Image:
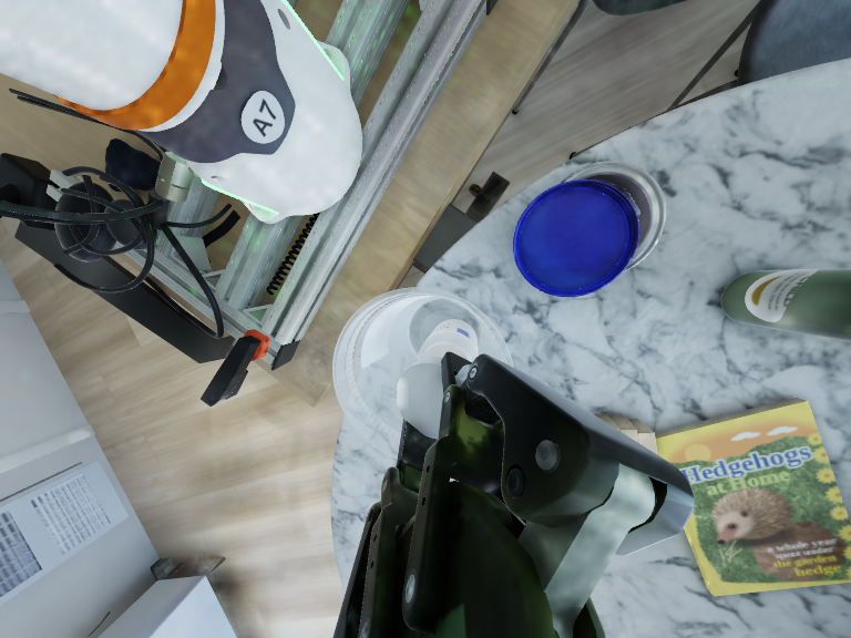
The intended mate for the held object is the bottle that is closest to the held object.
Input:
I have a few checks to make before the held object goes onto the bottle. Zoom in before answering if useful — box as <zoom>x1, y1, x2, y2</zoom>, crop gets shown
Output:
<zoom>360, 310, 510, 460</zoom>
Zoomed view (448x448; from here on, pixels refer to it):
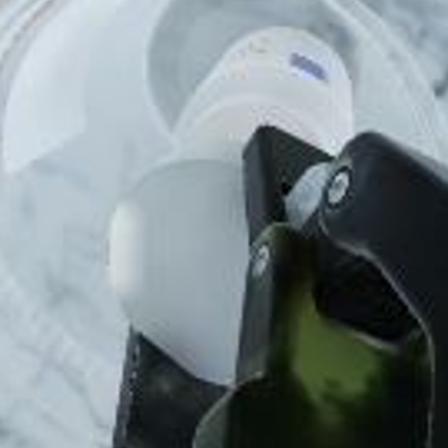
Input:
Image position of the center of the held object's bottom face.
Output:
[234, 247]
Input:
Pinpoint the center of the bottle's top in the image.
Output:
[253, 181]
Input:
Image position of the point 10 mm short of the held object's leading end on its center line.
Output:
[218, 269]
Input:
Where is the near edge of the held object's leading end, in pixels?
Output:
[265, 147]
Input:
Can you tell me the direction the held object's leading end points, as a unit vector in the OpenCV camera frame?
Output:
[0.36, -0.17, 0.92]
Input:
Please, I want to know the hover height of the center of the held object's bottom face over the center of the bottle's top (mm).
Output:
36.9 mm
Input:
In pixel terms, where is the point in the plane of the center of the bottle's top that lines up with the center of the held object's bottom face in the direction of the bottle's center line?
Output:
[254, 184]
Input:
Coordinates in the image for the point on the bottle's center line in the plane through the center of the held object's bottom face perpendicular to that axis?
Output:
[232, 243]
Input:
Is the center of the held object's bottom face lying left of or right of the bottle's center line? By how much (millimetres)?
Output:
Right, 0.6 mm
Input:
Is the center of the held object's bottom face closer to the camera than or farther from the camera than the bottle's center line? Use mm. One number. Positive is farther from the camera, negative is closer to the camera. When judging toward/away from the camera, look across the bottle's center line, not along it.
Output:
0.6
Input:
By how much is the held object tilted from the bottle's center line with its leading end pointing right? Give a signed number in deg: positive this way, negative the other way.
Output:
9
